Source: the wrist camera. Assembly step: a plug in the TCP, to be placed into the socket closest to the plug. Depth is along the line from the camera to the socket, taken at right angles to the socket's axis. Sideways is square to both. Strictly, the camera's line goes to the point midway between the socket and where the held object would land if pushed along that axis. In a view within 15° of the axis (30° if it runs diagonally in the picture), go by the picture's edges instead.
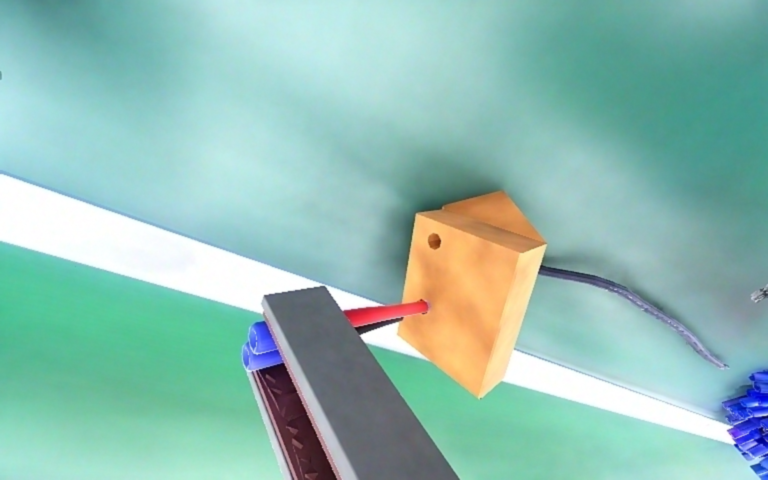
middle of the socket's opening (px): [422, 306]
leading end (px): [428, 305]
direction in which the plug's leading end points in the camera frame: [0.75, -0.01, 0.67]
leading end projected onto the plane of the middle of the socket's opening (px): [430, 304]
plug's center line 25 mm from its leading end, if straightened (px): [387, 323]
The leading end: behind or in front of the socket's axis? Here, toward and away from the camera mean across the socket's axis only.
in front
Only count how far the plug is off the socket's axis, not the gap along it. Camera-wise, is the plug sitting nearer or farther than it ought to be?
nearer
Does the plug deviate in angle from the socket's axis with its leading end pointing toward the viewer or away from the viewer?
away
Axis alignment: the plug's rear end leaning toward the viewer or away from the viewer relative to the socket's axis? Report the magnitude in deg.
4 degrees toward
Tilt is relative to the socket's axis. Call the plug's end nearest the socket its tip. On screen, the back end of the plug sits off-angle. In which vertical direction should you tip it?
Down
